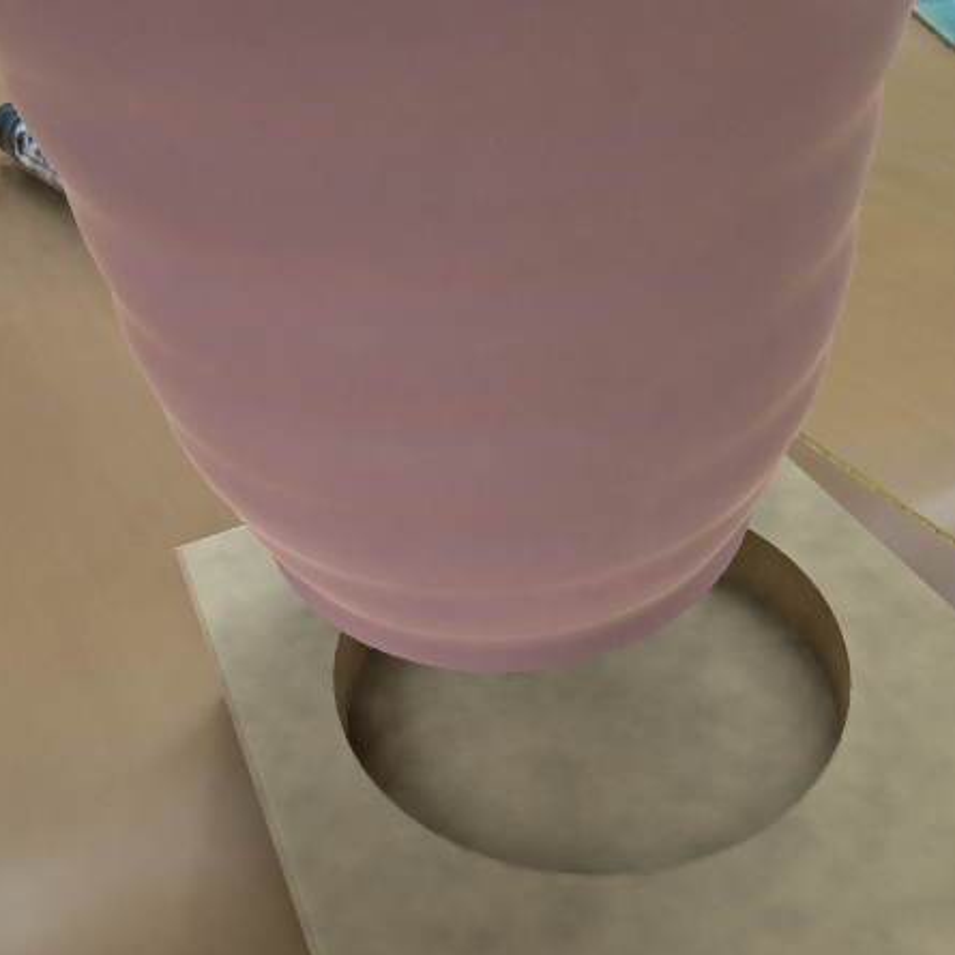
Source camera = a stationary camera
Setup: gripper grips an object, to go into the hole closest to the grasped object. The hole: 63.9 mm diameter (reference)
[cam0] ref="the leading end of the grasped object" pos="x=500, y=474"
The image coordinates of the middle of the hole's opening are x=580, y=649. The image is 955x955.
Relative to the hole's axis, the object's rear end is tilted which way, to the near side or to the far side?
Near side
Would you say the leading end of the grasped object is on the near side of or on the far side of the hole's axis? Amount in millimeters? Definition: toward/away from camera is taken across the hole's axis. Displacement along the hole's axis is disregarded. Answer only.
Far side, 10.5 mm
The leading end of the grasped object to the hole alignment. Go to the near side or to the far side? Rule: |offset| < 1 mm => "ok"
Near side
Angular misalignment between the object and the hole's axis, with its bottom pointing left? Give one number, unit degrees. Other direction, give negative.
1
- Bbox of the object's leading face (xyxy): [266, 318, 748, 677]
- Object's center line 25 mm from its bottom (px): x=489, y=316
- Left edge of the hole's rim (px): x=334, y=660
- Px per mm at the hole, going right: 8.0
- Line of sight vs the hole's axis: 42°
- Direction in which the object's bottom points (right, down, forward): [0.13, 0.65, 0.75]
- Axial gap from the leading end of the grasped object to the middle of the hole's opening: 21.1 mm
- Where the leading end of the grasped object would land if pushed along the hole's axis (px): x=510, y=594
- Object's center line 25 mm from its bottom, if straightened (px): x=484, y=297
